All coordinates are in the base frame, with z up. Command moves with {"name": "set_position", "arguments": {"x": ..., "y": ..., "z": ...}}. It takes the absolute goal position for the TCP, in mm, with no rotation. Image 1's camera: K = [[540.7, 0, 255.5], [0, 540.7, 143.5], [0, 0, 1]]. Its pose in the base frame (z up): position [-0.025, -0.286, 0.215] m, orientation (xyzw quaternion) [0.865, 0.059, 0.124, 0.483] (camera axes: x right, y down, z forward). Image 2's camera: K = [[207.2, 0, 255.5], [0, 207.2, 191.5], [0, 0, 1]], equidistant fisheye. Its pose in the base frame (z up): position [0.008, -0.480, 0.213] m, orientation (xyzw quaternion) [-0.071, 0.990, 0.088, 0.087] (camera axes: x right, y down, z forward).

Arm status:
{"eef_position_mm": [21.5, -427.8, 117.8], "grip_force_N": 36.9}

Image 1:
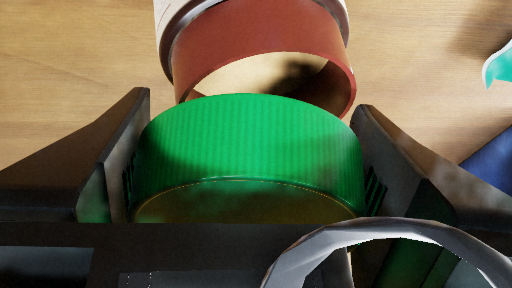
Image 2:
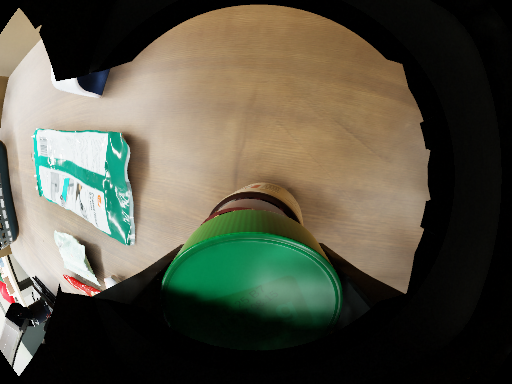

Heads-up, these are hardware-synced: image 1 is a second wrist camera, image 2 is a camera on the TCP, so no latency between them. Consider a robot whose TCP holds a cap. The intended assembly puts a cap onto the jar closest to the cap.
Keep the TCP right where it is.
{"name": "set_position", "arguments": {"x": 21.5, "y": -427.8, "z": 117.8}}
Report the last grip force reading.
36.9 N
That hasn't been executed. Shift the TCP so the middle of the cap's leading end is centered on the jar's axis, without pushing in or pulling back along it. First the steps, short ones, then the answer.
Now at [21.5, -427.8, 117.8]
Move by [8.8, 1.1, 0.0]
x: 21.5 + 8.8 = 30.3
y: -427.8 + 1.1 = -426.7
z: 117.8 + 0.0 = 117.8
Answer: {"name": "set_position", "arguments": {"x": 30.3, "y": -426.7, "z": 117.8}}
